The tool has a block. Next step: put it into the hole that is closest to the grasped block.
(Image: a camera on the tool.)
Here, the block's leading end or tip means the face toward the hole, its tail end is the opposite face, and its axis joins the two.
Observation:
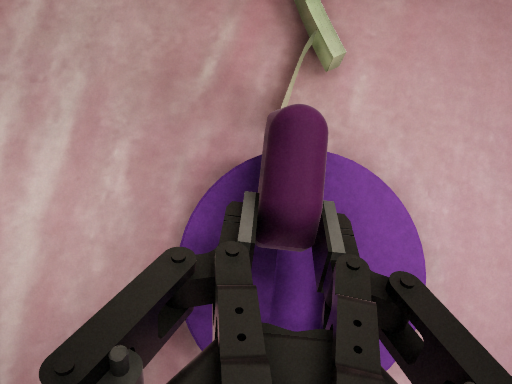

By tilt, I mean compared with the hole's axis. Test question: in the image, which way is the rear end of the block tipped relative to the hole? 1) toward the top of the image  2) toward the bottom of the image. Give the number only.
1
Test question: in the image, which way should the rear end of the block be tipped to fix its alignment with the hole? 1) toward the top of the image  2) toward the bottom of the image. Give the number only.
2
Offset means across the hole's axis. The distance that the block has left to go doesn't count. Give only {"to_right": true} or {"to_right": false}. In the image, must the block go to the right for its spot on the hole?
{"to_right": true}
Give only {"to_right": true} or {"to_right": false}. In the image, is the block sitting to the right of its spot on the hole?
{"to_right": false}
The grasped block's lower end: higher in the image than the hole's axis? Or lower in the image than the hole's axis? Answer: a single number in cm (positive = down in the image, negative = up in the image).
-4.17
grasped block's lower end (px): [286, 185]
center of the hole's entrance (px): [303, 270]
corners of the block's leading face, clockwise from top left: [265, 123], [318, 129], [308, 253], [251, 246]
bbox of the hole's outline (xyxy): [267, 204, 336, 339]
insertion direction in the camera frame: [-0.04, 0.16, 0.99]
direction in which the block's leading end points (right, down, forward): [-0.05, 0.23, 0.97]
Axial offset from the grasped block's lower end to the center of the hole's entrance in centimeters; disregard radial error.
Can't tell exactly when looking along the axis: about 0.00 to 1.50 cm. A side view would help.
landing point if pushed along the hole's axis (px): [283, 189]
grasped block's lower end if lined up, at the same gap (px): [307, 270]
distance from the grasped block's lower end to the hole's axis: 4.29 cm
